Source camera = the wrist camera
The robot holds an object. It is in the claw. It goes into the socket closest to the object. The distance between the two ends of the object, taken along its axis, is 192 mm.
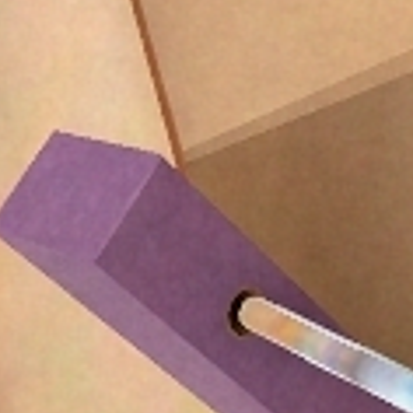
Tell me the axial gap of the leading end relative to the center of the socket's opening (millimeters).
1.0 mm
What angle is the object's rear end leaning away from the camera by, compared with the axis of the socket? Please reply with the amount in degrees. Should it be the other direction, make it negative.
-18
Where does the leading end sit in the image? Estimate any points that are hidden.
x=250, y=311
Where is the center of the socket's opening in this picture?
x=246, y=312
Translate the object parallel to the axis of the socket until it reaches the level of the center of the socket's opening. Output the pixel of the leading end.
x=247, y=310
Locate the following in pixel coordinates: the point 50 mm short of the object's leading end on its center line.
x=367, y=369
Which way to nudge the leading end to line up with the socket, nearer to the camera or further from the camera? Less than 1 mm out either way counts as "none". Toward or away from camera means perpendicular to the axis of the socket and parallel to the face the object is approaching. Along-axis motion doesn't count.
none
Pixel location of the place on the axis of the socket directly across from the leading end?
x=249, y=313
